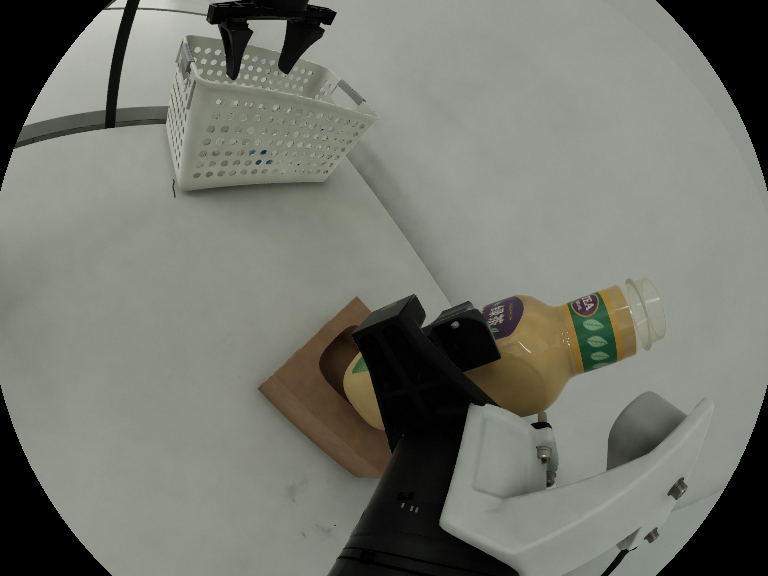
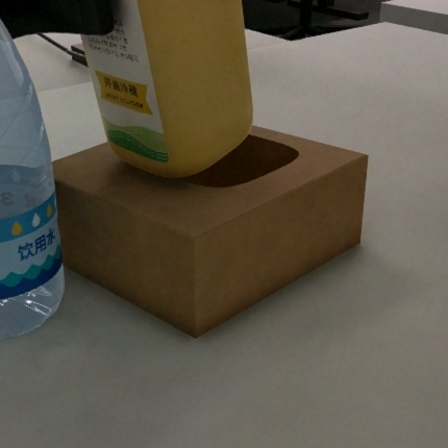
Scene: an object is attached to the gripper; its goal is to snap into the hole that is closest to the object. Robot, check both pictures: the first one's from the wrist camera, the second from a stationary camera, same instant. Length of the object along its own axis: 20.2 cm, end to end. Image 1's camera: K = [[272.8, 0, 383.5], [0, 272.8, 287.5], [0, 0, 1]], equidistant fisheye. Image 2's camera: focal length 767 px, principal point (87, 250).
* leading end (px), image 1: (373, 385)
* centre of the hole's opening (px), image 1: (362, 367)
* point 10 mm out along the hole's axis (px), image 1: (368, 364)
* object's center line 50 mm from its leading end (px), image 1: (427, 376)
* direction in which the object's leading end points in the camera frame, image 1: [-0.76, 0.33, 0.56]
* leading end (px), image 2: (181, 141)
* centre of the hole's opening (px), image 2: (218, 155)
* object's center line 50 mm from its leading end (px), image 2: (164, 49)
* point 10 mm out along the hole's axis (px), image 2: (217, 137)
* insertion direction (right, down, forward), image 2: [0.08, 0.88, 0.46]
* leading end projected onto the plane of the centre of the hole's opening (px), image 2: (182, 158)
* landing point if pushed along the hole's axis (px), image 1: (367, 388)
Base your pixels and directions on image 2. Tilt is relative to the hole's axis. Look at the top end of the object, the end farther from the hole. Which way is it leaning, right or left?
Left
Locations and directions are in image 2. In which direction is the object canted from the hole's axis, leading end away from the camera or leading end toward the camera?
away
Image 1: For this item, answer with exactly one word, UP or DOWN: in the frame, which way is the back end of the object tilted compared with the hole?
DOWN
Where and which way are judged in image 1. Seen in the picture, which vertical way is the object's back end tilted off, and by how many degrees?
Down, 11.1°
